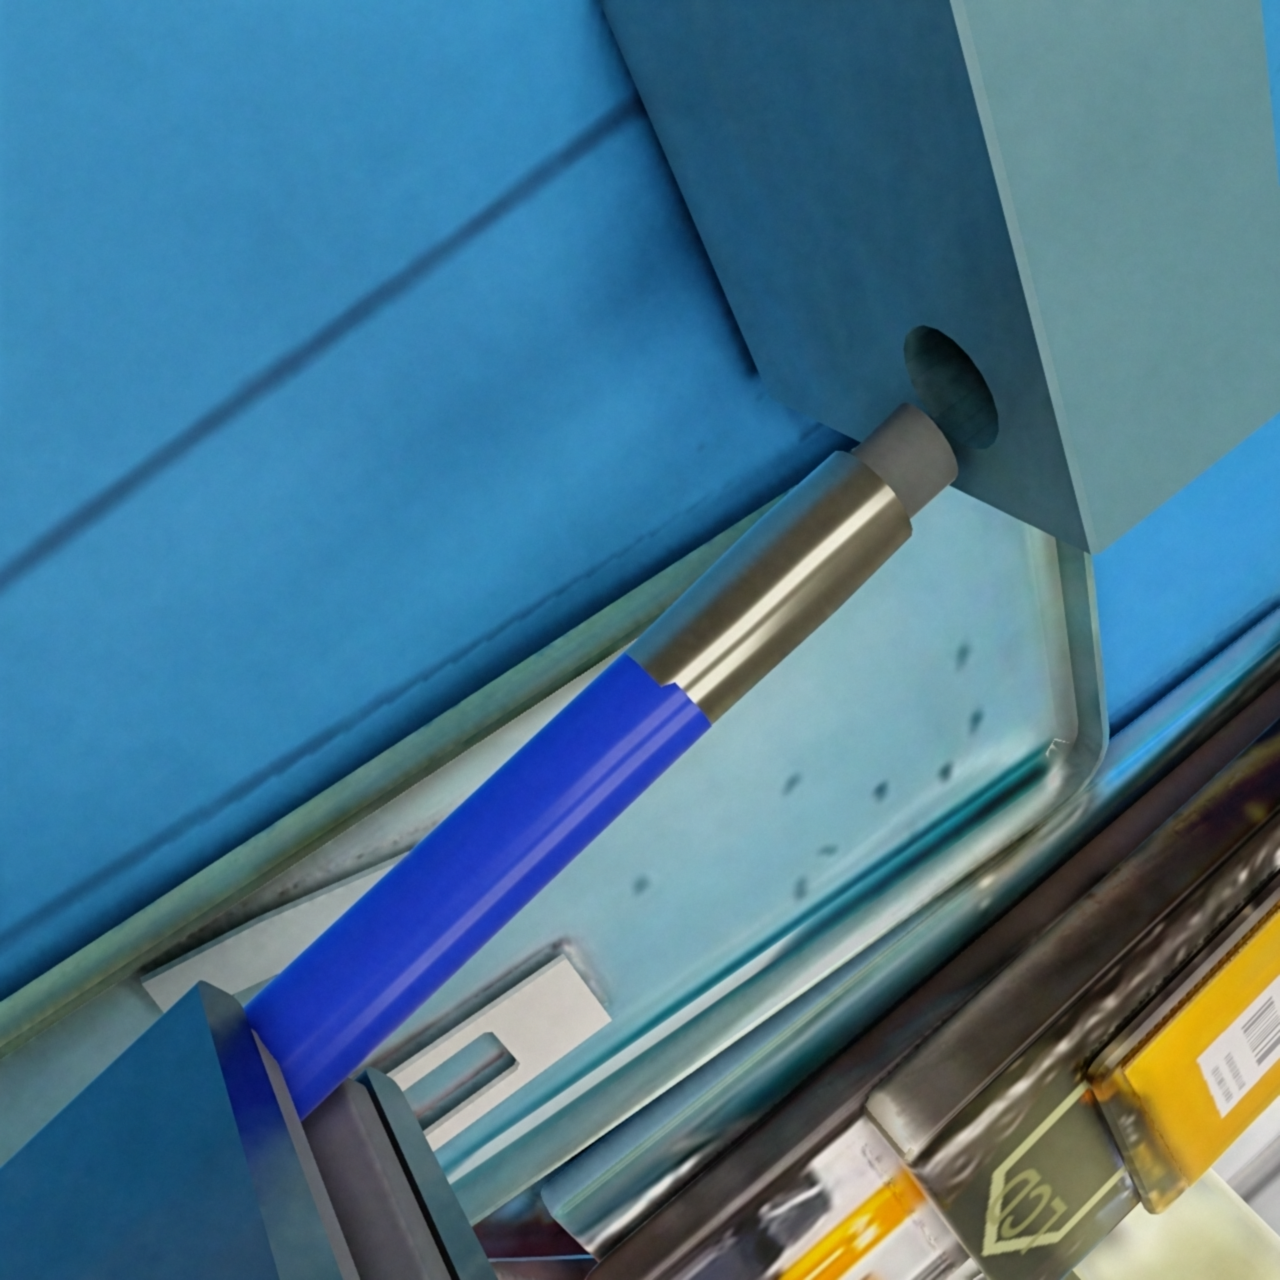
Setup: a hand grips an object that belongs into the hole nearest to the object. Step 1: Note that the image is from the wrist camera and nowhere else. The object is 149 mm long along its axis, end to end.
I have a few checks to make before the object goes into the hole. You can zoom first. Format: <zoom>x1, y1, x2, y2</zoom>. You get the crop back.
<zoom>520, 220, 1140, 840</zoom>
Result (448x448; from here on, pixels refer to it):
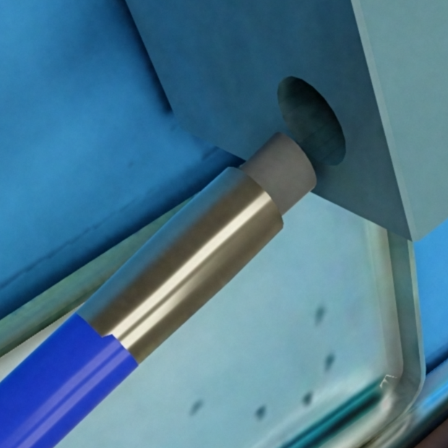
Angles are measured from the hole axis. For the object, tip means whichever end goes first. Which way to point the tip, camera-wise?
Away from the camera.
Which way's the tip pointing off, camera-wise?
Toward the camera.
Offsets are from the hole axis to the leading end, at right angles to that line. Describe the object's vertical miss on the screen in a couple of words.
Too far down
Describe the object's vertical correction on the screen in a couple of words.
Move it up
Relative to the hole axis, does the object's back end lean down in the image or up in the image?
Down
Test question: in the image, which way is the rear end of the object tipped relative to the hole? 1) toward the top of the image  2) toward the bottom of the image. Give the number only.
2
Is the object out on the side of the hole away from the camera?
Yes
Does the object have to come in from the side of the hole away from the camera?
Yes
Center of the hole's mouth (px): [310, 122]
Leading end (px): [294, 160]
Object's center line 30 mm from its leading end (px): [88, 355]
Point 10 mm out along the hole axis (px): [234, 178]
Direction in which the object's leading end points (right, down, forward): [0.73, -0.68, 0.08]
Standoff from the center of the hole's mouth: 2 mm
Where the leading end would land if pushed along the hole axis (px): [307, 150]
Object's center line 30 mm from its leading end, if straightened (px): [68, 330]
